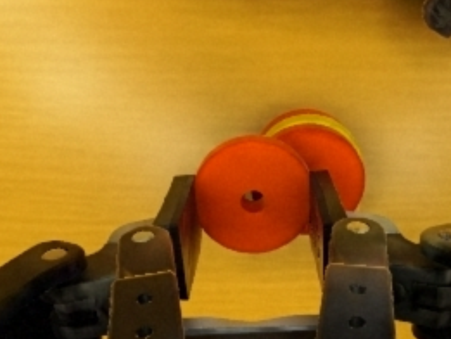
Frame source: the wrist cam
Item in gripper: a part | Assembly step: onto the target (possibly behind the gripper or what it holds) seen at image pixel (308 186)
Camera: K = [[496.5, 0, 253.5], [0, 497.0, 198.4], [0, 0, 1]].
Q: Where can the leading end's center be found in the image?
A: [253, 190]
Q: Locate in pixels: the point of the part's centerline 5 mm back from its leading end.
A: [253, 196]
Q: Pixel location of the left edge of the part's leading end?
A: [195, 197]
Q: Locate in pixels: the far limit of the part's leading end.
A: [261, 241]
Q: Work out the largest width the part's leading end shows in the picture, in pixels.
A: 117 px
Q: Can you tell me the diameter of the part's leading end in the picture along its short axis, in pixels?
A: 107 px
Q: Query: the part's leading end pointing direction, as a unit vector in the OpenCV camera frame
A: [0.00, -0.42, 0.91]
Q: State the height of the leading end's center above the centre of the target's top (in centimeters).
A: 0.3 cm
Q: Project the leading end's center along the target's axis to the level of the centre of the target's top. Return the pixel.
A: [253, 186]
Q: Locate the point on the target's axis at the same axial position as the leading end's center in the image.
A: [309, 189]
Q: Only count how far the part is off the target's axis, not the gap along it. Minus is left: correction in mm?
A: 18 mm
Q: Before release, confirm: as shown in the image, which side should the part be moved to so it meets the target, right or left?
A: Right
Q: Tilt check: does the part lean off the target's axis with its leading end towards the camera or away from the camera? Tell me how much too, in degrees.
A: Away, 0.8°
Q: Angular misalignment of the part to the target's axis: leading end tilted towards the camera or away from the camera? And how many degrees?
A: Away, 0.8°
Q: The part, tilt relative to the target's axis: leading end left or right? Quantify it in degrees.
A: Right, 0.1°
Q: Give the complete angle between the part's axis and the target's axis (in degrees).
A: 0.8°
